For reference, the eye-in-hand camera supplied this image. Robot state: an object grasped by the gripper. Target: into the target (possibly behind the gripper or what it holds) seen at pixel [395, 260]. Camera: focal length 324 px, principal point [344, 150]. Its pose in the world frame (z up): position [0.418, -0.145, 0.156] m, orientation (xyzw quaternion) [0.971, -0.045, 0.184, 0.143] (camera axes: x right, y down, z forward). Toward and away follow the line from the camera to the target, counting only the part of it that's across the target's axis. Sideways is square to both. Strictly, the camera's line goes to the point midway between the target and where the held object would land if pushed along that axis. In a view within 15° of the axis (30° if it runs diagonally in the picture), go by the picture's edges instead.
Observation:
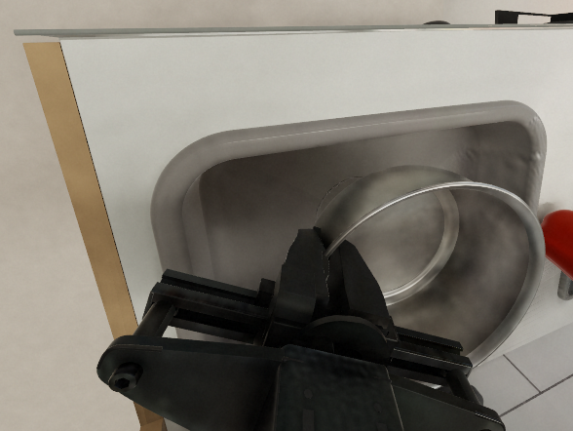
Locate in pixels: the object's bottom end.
[386, 238]

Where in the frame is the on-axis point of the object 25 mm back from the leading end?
[406, 266]

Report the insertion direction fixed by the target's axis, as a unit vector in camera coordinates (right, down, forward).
[-0.37, -0.26, 0.89]

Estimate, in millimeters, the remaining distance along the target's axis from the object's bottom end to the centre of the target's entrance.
6.4 mm

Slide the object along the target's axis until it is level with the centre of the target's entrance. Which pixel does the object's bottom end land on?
[380, 232]

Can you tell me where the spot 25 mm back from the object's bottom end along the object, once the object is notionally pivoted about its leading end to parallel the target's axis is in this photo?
[410, 263]

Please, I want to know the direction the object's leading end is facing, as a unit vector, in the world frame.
[0.09, 0.04, -1.00]

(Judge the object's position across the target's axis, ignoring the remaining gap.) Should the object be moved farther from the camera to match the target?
Yes

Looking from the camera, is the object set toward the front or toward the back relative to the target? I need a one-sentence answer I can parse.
It is set toward the front.

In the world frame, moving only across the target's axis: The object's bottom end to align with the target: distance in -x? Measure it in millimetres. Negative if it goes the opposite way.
-9.8

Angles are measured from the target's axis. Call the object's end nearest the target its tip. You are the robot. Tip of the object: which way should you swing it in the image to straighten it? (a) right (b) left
b

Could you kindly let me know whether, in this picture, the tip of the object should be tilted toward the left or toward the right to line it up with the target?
The tip should be tilted toward the left.

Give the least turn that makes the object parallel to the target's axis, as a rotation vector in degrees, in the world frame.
[-2, 5, 0]

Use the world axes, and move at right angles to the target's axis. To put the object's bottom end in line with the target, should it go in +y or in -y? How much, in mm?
21.8 mm -y
